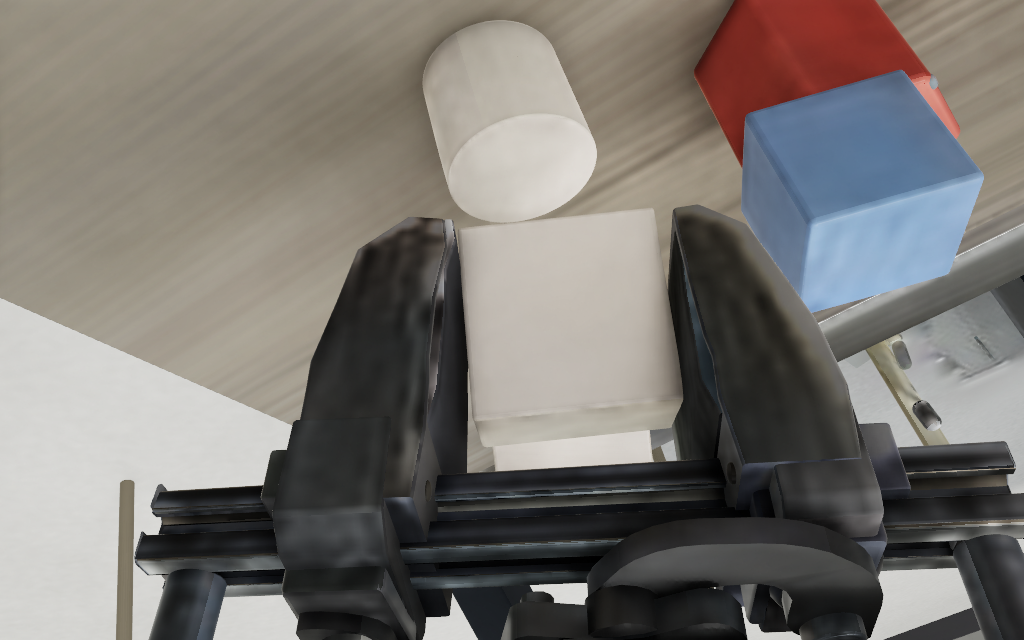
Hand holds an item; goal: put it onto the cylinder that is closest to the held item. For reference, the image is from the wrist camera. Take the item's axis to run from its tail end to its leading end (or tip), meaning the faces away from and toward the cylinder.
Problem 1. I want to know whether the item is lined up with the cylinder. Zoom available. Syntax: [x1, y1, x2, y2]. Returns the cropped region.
[260, 60, 810, 610]
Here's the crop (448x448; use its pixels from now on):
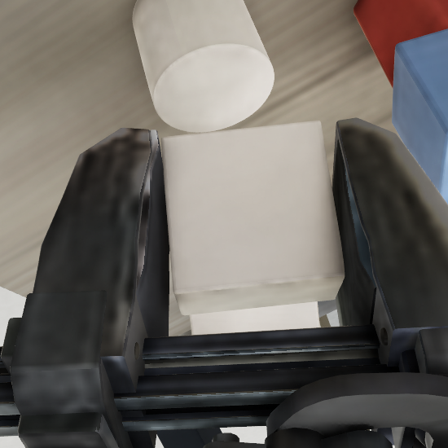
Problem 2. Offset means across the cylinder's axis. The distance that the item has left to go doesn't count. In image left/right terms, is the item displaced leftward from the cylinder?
Yes
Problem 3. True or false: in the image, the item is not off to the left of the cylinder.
False
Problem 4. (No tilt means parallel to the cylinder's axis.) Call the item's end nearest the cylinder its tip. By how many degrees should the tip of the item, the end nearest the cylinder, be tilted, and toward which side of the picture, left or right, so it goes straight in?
11° to the left
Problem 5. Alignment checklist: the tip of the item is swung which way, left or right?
right
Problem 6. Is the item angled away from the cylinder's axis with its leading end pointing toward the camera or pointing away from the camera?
toward
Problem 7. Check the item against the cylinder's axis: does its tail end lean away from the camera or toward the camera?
away
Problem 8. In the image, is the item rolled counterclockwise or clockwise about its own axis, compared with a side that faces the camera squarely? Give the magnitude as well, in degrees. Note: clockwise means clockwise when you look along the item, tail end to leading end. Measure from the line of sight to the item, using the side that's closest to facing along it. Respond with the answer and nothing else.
2° clockwise
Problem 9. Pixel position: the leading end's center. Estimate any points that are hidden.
(241,195)
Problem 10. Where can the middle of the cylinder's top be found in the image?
(214,91)
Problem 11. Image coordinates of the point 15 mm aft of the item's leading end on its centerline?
(249,260)
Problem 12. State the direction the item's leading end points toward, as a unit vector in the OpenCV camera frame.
[-0.09, -0.92, 0.37]
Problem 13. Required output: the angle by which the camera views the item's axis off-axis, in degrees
67
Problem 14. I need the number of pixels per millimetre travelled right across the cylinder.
4.2
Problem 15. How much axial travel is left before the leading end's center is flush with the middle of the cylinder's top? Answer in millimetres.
31.4 mm
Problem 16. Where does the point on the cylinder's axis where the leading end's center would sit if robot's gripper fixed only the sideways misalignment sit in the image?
(249,191)
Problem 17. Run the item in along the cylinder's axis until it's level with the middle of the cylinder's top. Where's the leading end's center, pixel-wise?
(208,95)
